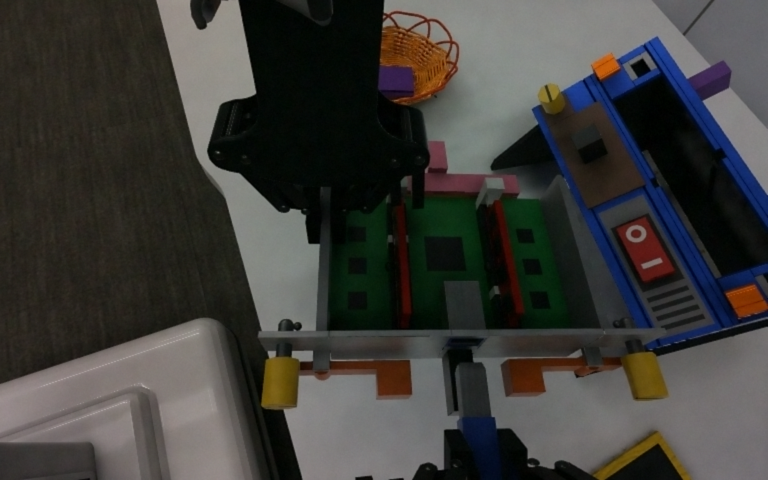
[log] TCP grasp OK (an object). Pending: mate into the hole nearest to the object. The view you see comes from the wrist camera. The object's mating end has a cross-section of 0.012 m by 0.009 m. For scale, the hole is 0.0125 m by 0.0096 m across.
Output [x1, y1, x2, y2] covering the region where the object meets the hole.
[370, 300, 550, 480]
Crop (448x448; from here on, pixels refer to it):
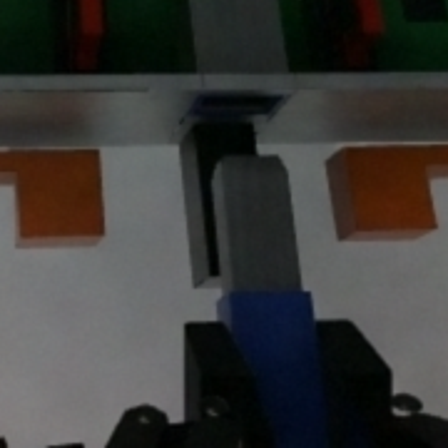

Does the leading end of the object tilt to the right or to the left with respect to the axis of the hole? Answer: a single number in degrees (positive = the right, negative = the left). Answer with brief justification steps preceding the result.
Leading end at (247, 159)
30 mm back along its center line: (267, 340)
If it were straight, that would be at (269, 339)
The difference has a component of 2.8 px to the left
At about 6.03 px/mm, that's 2.8 / 6.03 = 0.5 mm
Its tail end leans asin(0.5 / 30) = 1° that way, so its leading end points to the right
Final answer: +1

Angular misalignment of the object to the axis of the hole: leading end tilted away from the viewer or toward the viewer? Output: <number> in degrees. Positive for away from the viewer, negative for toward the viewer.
-1

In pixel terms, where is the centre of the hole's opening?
(237, 105)

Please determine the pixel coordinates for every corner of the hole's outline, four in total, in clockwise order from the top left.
(208, 97), (280, 97), (265, 113), (196, 113)

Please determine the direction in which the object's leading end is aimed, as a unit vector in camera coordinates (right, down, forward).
[-0.02, -0.88, 0.48]

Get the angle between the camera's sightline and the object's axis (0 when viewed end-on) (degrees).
78°

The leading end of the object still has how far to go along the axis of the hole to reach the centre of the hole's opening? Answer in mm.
9.4 mm

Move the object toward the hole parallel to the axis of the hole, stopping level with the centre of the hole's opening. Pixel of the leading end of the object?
(240, 108)
